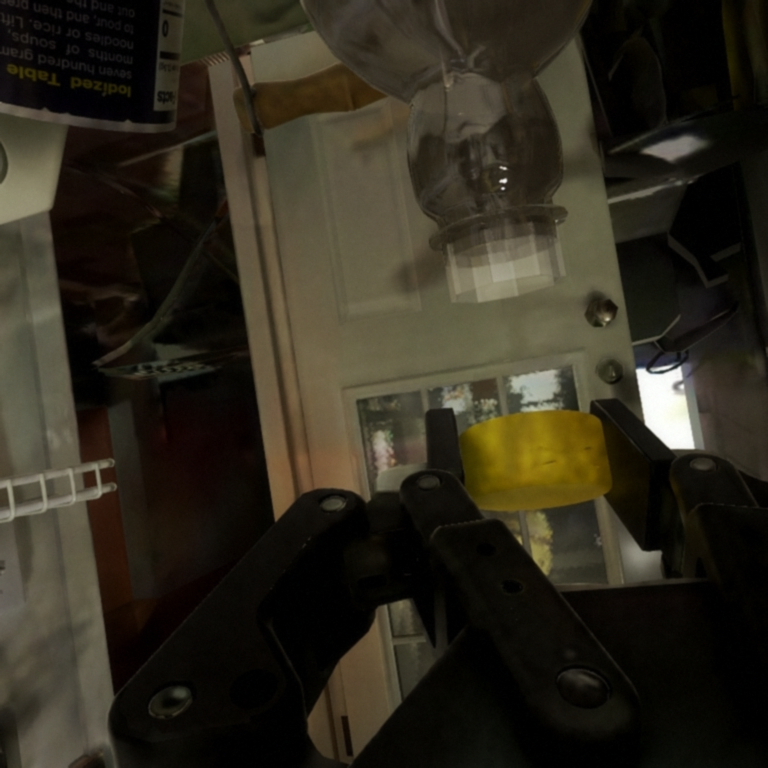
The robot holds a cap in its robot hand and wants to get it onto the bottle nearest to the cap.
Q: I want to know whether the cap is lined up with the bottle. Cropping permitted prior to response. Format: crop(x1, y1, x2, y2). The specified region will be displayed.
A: crop(418, 230, 768, 580)
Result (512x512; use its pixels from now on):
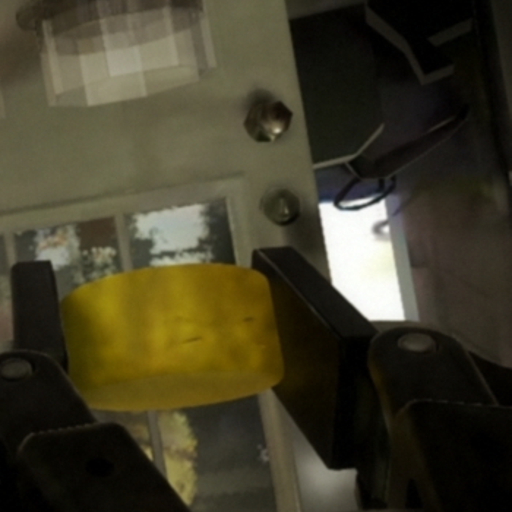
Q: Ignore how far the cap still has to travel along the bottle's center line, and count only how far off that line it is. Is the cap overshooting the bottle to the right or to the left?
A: left
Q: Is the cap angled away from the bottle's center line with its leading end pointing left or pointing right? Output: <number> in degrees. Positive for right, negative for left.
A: 1
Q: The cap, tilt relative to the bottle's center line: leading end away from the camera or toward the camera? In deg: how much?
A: away, 19°
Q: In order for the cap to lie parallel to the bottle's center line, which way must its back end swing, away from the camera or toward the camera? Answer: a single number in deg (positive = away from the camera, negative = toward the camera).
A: 19
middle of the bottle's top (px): (130, 88)
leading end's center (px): (161, 296)
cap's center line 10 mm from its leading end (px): (170, 354)
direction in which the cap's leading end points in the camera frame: [-0.06, -0.93, 0.36]
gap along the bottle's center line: 35.7 mm
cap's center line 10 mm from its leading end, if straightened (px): (171, 355)
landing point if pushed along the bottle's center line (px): (126, 86)
